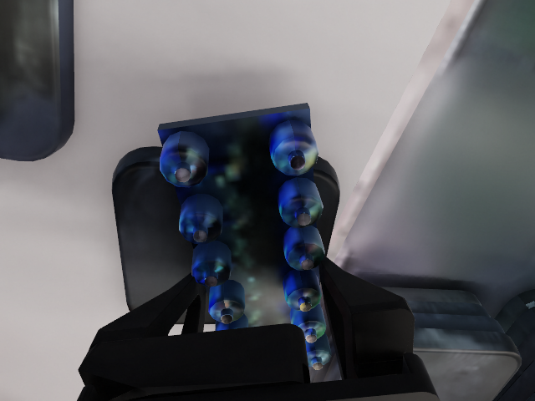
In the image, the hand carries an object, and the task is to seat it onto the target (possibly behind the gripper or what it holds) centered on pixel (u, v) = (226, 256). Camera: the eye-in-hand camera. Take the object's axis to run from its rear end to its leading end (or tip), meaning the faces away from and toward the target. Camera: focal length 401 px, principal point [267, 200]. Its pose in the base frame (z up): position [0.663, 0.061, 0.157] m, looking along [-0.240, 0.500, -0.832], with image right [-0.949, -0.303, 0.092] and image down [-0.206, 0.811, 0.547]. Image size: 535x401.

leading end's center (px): [259, 258]
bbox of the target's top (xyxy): [106, 159, 347, 326]
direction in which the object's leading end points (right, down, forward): [-0.09, -0.58, 0.81]
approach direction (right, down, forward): [-0.09, -0.55, 0.83]
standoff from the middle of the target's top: 0.0089 m
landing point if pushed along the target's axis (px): [257, 247]
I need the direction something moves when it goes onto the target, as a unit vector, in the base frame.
[0.00, 0.00, -1.00]
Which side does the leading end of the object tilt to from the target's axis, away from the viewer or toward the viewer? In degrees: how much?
2.2° toward
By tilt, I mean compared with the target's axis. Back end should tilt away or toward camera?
toward
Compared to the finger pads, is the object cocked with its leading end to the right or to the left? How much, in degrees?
3.1° left
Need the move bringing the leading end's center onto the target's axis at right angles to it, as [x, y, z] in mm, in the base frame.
[15.1, 10.1, 0.0]
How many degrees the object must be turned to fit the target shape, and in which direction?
12.3° clockwise
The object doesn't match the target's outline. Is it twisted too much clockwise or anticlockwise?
anticlockwise
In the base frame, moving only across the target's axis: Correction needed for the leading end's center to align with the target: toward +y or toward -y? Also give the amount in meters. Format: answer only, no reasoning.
0.0101 m +y
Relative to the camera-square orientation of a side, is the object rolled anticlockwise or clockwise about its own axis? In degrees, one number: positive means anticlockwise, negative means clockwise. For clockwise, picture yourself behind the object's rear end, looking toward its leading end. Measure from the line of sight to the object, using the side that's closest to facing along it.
3.0
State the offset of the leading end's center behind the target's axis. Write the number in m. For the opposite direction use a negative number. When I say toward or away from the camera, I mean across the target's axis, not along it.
-0.0048
